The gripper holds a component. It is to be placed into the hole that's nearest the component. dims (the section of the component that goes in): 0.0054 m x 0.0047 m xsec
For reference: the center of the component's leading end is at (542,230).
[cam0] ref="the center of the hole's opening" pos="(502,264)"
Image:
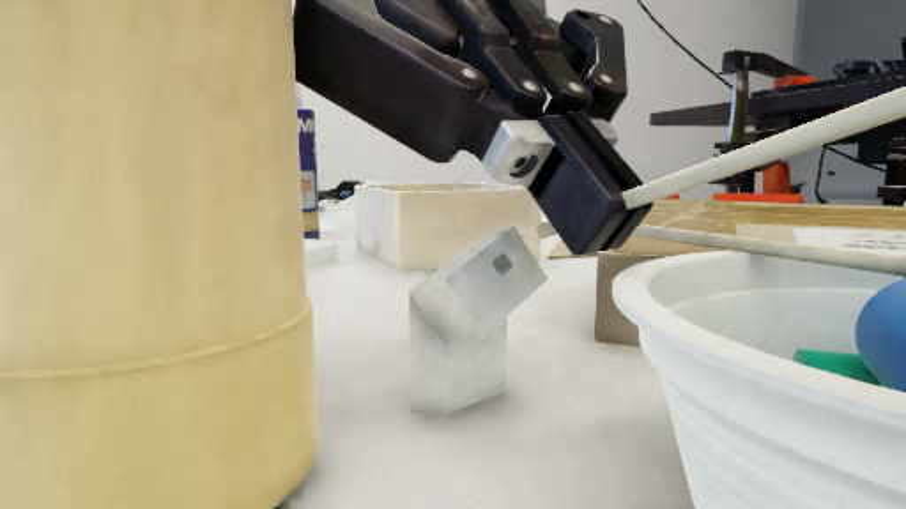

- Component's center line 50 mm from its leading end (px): (671,184)
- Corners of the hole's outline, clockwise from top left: (490,262), (504,251), (513,266), (500,277)
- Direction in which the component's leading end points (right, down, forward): [-0.49, 0.19, 0.85]
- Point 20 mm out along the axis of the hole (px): (539,251)
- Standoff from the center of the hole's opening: 18.4 mm
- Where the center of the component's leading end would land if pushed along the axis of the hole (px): (509,243)
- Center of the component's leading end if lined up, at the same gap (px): (535,253)

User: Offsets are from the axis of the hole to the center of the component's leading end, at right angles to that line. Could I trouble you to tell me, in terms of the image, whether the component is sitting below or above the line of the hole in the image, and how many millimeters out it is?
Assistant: Above, 5.8 mm

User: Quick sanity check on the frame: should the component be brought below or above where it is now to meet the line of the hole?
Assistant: Below

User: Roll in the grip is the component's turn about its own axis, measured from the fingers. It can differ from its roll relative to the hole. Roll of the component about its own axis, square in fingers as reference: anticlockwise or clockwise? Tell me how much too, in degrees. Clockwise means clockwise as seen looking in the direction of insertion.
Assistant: Unclear from this view: somewhere between 4° clockwise and 28° anticlockwise. I'd look again from closer, or from another side.

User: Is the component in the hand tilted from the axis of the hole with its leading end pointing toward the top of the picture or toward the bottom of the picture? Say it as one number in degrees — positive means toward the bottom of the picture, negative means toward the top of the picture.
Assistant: -1

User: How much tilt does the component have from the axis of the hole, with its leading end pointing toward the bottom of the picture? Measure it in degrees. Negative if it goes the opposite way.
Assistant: -1

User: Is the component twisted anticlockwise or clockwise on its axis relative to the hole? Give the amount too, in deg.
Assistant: Can't tell exactly from this view: somewhere between 36° clockwise and 4° clockwise. A closer look or another angle would help.

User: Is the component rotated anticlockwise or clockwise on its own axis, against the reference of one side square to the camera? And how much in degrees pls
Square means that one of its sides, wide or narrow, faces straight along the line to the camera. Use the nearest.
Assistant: Hard to tell from this view: somewhere between 18° clockwise and 15° anticlockwise. I'd look again from closer, or from another side.

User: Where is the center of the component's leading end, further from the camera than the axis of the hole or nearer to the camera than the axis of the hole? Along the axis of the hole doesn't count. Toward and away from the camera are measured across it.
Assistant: Further
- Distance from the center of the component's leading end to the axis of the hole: 8.2 mm
